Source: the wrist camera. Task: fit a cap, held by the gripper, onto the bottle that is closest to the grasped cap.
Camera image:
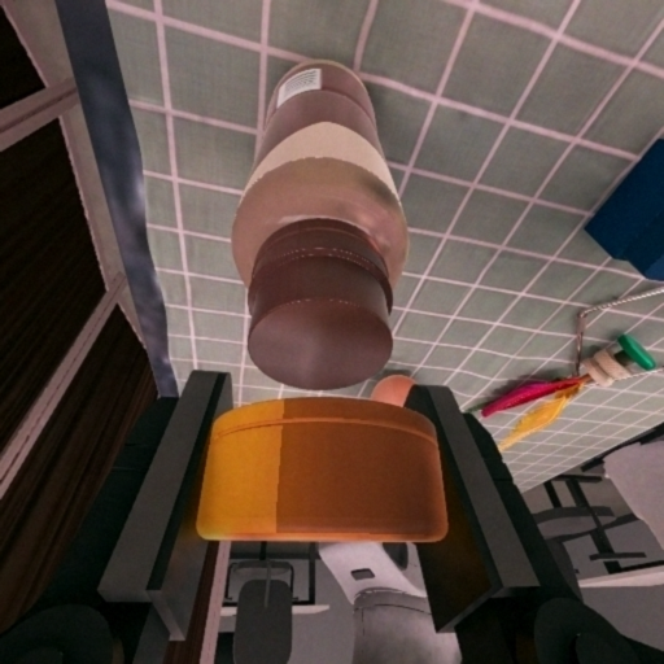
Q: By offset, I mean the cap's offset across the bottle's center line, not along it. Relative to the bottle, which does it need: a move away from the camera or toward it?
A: away

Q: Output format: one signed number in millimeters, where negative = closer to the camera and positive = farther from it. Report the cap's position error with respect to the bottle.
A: -4

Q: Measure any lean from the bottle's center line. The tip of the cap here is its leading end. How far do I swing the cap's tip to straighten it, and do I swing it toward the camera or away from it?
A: 10°, away from the camera

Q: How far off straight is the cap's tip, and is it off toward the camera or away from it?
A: 10°, toward the camera

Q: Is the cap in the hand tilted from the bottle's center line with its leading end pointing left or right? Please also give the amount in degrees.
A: 2° right

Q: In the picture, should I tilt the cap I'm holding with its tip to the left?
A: Yes

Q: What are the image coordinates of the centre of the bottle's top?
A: (320, 352)

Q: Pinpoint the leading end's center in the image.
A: (324, 435)

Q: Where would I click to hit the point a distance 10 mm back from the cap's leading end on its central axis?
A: (323, 495)

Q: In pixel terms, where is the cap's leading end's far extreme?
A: (325, 458)

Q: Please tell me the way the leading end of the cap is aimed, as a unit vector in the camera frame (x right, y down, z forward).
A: [0.01, -0.85, 0.53]

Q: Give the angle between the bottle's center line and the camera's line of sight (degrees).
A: 51

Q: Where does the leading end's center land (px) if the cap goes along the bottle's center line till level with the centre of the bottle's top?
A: (322, 343)

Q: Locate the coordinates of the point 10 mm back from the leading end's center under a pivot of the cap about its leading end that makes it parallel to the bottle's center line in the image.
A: (325, 492)

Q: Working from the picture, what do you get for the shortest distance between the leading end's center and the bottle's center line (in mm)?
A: 4
